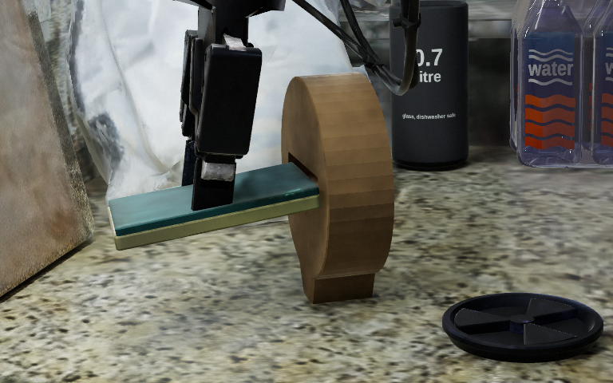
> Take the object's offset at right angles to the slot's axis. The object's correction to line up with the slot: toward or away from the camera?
Away
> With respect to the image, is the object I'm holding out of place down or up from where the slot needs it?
down
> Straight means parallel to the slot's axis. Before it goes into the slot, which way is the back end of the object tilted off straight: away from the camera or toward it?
The back end is tilted 1.9° away from the camera.
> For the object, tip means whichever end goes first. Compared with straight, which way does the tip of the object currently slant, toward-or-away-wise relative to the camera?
Toward the camera
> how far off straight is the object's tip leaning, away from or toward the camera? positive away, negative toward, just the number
-1.9°
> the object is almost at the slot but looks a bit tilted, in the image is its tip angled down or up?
its tip is angled up.
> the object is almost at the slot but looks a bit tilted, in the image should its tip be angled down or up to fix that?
its tip should be angled down.
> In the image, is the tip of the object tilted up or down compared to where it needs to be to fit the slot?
up
